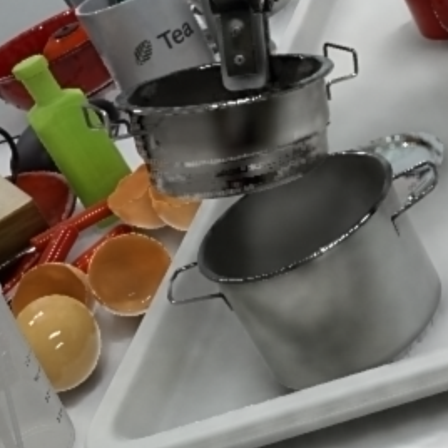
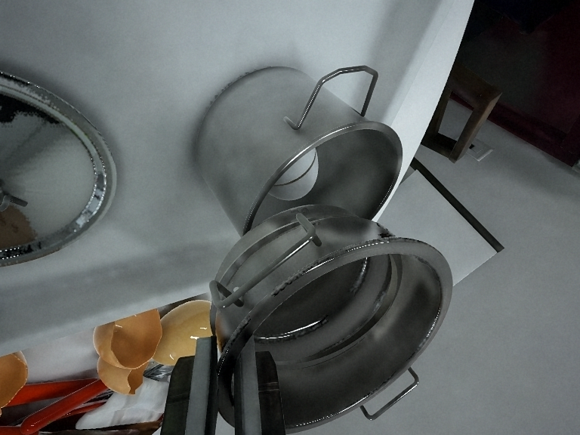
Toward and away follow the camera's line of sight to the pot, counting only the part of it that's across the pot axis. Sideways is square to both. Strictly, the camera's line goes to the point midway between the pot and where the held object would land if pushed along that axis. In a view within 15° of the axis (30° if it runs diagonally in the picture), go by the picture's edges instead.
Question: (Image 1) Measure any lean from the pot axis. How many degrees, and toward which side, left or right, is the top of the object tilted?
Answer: 17 degrees, right
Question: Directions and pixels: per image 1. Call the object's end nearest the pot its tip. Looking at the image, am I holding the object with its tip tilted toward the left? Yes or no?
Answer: Yes
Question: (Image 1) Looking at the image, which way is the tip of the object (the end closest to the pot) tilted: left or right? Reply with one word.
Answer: left
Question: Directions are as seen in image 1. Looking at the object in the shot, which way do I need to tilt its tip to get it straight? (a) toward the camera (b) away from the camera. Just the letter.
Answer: b
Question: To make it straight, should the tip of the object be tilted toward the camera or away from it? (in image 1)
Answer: The tip should be tilted 6° away from the camera.
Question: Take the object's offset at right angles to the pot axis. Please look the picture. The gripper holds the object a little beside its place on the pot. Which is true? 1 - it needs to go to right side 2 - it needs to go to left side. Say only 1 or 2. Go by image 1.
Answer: 1
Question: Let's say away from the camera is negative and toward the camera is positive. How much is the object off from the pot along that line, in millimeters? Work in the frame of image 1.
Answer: -32 mm
